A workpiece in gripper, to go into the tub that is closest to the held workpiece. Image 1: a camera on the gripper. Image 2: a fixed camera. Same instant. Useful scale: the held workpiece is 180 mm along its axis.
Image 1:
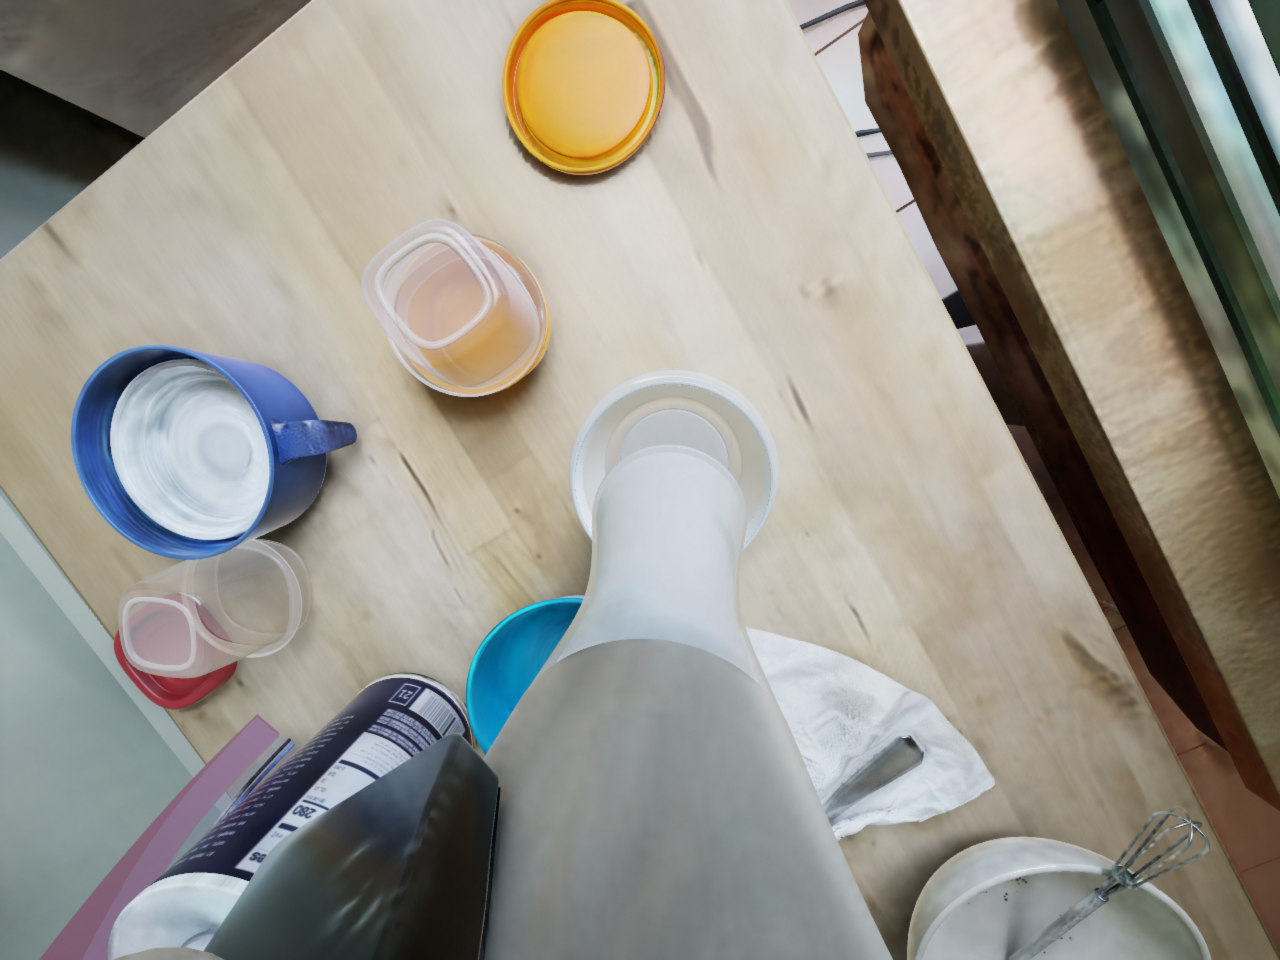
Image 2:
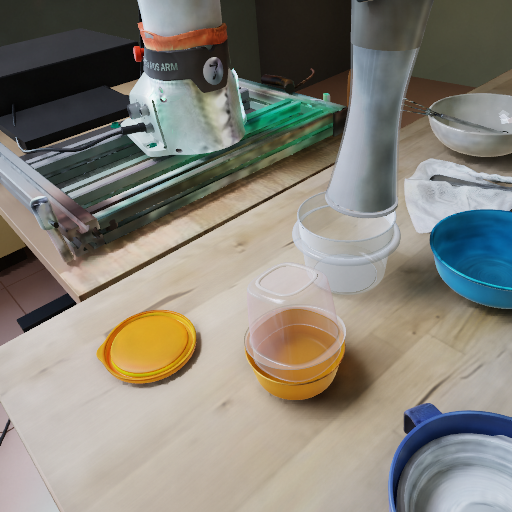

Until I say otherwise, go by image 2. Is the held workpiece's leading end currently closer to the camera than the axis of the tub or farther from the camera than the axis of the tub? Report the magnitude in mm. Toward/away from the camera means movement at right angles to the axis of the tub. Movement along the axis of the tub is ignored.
Farther, 4 mm
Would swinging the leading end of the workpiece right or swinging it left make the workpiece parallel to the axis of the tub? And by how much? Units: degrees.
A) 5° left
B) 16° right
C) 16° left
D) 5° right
D
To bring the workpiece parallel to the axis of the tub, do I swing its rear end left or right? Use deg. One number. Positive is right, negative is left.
-5
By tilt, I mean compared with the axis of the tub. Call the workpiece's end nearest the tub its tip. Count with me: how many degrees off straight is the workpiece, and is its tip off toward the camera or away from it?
2 degrees, toward the camera.
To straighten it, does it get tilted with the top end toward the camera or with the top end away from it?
Top toward
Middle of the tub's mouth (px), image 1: [671, 483]
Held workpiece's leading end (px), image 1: [668, 519]
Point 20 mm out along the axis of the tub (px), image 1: [670, 492]
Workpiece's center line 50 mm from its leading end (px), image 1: [664, 572]
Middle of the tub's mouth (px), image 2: [346, 213]
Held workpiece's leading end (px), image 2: [361, 200]
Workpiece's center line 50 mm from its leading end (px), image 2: [369, 145]
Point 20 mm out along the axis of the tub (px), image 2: [346, 193]
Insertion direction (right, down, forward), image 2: [0.09, 0.80, 0.60]
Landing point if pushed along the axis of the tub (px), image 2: [360, 211]
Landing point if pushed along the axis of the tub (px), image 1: [669, 513]
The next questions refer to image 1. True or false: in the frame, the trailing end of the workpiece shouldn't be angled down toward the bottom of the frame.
True
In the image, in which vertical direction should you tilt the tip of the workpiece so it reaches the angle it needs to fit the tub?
Down
